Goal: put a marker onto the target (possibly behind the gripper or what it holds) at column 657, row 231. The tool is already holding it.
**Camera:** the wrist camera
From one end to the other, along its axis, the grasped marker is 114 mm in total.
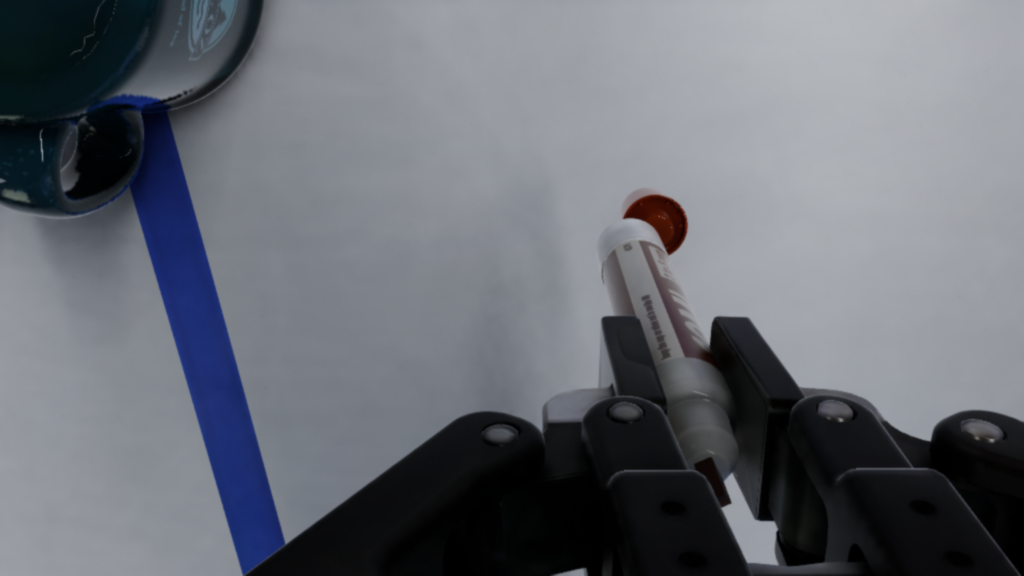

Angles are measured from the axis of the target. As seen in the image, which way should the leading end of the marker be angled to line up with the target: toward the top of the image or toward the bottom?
bottom
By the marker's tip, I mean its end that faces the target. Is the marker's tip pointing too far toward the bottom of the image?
No
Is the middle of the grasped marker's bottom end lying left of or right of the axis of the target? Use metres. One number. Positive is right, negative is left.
-0.0078
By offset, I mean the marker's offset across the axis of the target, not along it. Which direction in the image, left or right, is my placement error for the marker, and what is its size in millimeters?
Left, 7.8 mm
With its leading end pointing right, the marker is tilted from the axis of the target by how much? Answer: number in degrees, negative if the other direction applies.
-2
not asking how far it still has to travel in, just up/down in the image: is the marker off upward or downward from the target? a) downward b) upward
a
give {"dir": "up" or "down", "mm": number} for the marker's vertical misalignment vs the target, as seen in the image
{"dir": "down", "mm": 4.4}
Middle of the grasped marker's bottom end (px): (628, 249)
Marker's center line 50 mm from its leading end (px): (656, 327)
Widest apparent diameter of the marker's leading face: 66 px
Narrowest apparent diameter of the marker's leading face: 61 px
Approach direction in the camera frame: [0.03, -0.27, 0.96]
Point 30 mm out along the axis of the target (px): (673, 257)
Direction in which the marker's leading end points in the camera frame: [0.00, -0.38, 0.92]
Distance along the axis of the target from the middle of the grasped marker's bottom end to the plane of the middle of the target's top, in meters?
Hard to tell from nearly end-on: probably 0.0000 to 0.0120 m. A look from the side would settle it.
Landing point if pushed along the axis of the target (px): (627, 247)
